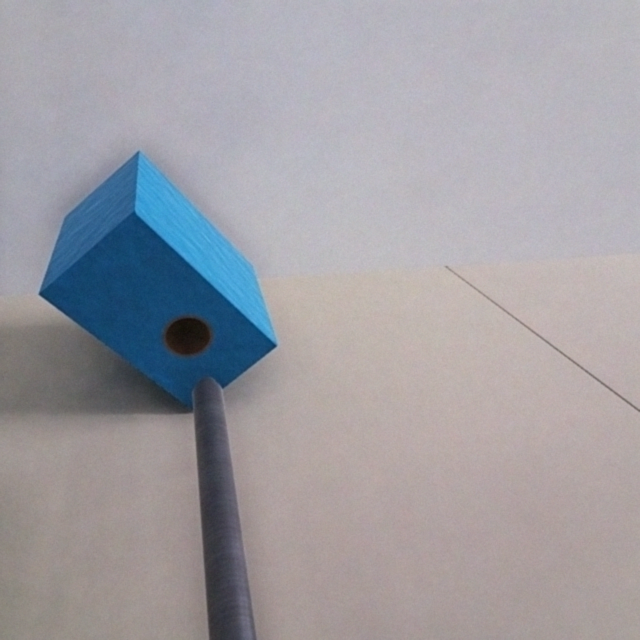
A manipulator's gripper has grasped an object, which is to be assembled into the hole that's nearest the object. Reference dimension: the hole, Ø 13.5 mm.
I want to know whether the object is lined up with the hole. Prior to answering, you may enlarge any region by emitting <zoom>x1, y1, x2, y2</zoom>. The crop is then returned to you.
<zoom>80, 280, 290, 490</zoom>
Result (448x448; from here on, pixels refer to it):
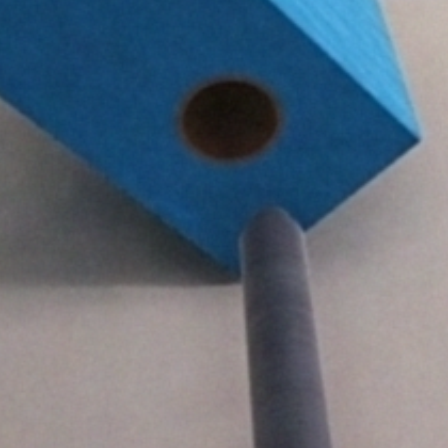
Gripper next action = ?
Shift the object 3.8 mm left. Then push it straight in.
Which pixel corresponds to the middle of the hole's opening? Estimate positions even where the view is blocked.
(230, 120)
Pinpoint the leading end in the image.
(269, 221)
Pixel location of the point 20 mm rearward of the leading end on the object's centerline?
(280, 324)
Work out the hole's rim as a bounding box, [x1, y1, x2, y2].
[182, 80, 276, 158]
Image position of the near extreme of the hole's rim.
(225, 81)
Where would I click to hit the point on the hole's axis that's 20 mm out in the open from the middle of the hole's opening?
(237, 200)
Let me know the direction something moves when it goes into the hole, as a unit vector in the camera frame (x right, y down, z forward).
[-0.23, -0.51, 0.83]
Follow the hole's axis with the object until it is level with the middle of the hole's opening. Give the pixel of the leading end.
(256, 110)
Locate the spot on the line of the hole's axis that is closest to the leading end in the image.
(240, 233)
